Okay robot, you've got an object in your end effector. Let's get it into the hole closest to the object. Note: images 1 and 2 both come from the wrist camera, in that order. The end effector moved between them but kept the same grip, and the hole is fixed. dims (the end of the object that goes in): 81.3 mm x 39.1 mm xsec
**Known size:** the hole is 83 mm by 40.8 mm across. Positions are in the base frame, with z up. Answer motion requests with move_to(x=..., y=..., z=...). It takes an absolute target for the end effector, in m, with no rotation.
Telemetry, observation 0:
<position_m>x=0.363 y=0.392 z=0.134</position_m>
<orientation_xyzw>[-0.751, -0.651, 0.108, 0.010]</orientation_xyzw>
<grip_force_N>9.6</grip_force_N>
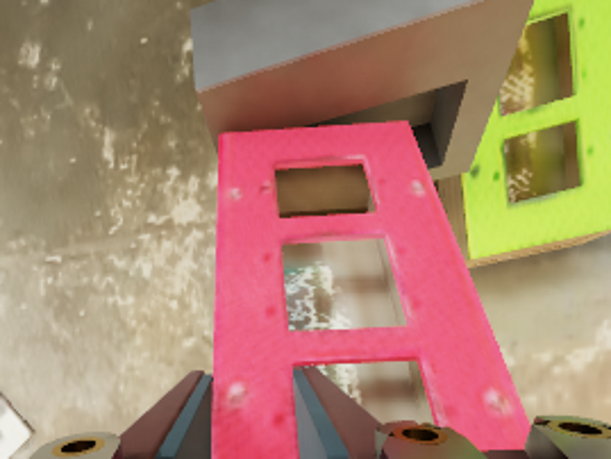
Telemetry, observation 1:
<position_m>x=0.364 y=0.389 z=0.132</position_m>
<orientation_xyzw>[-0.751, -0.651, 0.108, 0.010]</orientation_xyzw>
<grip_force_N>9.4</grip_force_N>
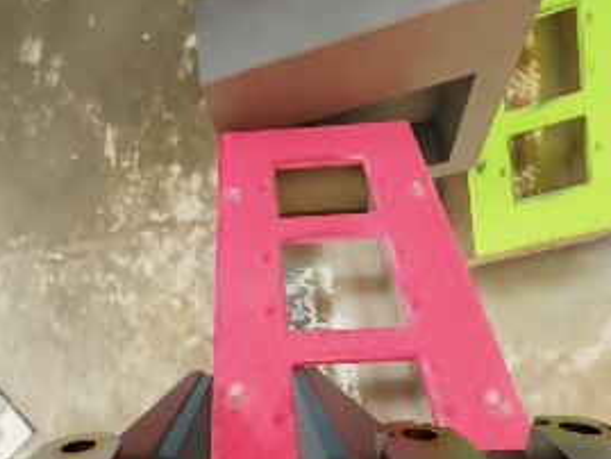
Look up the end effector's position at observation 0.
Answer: x=0.363 y=0.392 z=0.134

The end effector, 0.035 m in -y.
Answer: move_to(x=0.364, y=0.354, z=0.132)
